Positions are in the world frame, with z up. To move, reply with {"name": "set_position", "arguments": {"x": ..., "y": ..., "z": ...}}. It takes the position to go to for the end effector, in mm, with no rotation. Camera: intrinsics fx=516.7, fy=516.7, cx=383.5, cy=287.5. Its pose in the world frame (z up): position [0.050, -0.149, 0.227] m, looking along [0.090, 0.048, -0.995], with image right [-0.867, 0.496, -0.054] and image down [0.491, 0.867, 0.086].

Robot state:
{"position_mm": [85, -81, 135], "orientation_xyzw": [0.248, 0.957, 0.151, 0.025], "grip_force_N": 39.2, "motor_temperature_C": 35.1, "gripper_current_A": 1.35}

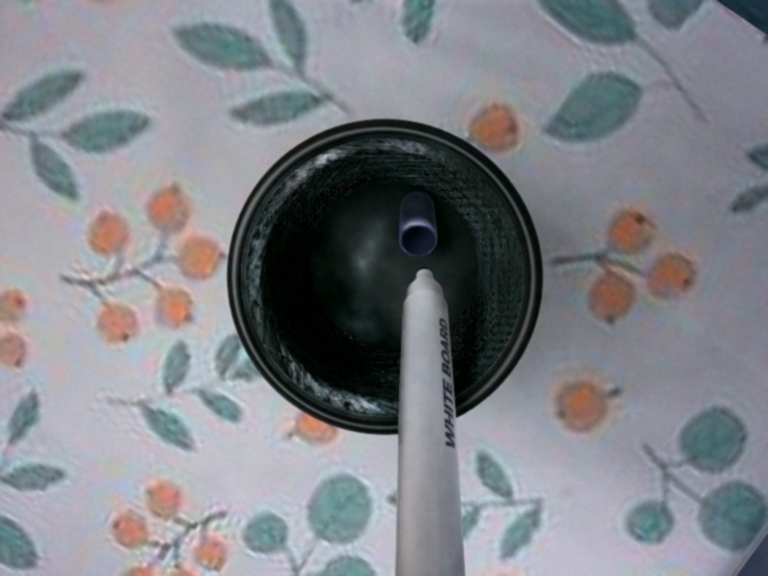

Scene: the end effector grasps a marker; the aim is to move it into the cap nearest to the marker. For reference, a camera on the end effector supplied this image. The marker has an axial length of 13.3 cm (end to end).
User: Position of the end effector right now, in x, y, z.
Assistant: [85, -81, 135]
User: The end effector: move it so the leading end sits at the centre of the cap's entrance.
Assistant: {"name": "set_position", "arguments": {"x": 82, "y": -91, "z": 122}}
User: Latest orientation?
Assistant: [0.248, 0.957, 0.151, 0.025]
